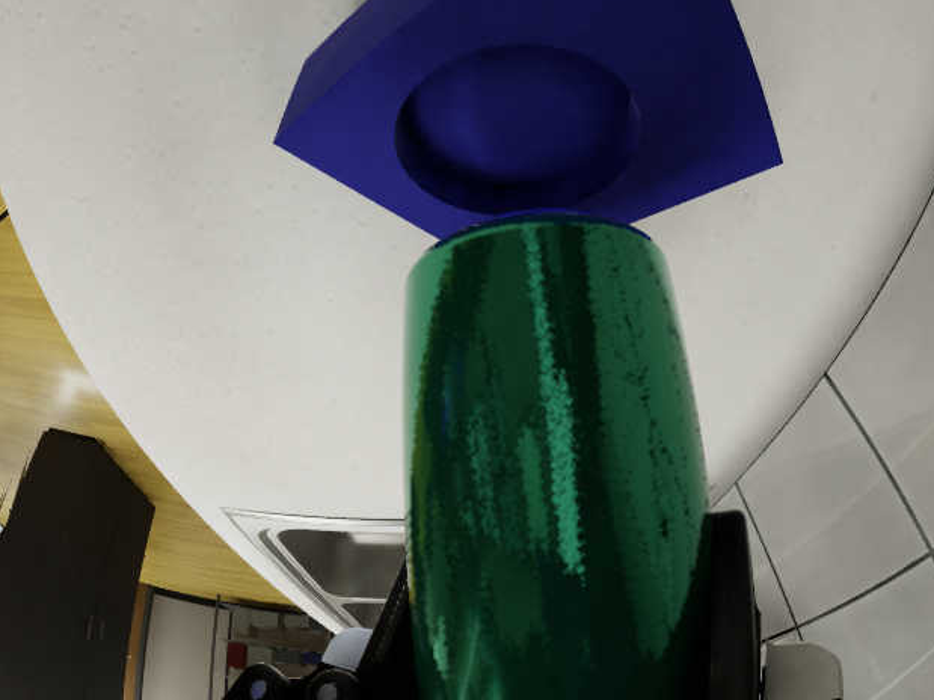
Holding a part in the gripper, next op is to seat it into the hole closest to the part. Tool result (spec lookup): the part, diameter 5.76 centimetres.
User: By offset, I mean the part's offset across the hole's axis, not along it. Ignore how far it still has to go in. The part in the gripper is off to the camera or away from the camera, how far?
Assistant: Away from the camera, 10.6 mm.

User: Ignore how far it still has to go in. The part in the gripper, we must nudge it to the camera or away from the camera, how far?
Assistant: To the camera, 10.6 mm.

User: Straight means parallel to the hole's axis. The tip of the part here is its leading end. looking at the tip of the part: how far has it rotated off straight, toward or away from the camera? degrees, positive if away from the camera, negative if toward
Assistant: -2°

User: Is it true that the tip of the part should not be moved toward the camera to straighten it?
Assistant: Yes

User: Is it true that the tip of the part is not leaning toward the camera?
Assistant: No

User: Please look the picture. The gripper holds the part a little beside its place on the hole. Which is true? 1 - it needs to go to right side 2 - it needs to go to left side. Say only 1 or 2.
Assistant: 2

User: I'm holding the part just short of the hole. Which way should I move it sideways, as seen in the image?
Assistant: Left.
